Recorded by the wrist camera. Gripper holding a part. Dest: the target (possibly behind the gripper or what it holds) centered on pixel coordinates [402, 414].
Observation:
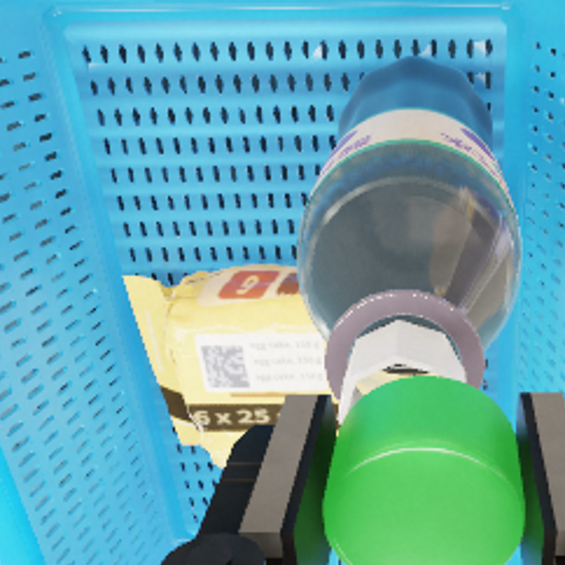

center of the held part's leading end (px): [426, 456]
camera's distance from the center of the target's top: 16.0 cm
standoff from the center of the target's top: 22 mm
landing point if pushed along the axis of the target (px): [426, 392]
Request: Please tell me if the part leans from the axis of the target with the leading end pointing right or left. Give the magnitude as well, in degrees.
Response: right, 1 degree
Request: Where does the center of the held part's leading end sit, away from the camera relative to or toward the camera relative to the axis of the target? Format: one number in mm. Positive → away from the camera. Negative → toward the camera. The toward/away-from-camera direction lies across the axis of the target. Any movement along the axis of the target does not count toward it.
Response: -5
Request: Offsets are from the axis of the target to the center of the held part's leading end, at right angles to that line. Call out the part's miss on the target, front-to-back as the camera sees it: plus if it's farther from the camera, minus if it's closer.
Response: -5 mm
